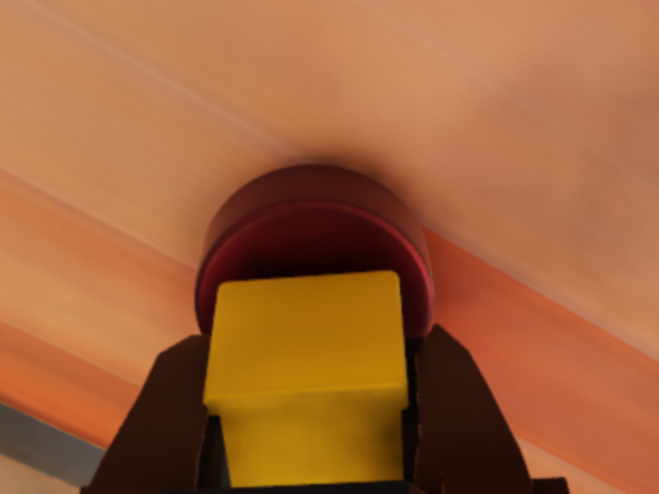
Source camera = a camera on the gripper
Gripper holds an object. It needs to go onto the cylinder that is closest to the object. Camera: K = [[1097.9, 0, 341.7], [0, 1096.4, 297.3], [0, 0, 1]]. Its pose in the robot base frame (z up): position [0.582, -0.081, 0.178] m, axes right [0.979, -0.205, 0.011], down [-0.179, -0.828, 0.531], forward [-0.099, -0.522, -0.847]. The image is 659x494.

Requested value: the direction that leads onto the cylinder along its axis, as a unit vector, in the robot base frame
[0.00, 0.00, -1.00]

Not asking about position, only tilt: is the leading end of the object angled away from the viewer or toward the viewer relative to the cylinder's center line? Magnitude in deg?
Toward, 5.4°

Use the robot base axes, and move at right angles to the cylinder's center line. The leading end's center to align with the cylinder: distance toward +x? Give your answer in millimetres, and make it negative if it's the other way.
0.3

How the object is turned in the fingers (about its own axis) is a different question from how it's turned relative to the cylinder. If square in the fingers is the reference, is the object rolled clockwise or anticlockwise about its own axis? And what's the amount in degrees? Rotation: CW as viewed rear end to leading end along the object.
Anticlockwise, 1.5°

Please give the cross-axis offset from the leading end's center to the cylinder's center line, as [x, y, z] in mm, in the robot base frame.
[0.3, 3.1, 0.0]

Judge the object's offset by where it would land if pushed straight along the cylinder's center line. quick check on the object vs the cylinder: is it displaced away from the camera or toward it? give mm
away from the camera, 3.1 mm

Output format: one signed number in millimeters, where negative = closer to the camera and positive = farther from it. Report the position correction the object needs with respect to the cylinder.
-3.1

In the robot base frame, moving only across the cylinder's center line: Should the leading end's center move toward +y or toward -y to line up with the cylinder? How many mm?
+y, 3.1 mm

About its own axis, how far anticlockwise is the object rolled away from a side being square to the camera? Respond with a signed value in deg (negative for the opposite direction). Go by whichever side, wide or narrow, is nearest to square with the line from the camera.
6.3

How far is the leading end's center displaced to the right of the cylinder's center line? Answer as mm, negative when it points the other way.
0.4

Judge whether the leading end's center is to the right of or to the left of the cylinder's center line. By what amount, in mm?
Right, 0.4 mm
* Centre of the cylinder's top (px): (314, 311)
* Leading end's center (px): (315, 340)
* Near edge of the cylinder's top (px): (315, 204)
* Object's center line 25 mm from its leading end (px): (313, 444)
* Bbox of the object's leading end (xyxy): [217, 266, 406, 407]
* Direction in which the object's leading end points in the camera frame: [-0.01, -0.61, 0.79]
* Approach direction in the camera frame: [-0.01, -0.53, 0.85]
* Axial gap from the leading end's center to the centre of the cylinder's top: 4.7 mm
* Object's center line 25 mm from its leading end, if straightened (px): (314, 432)
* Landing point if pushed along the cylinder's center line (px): (316, 325)
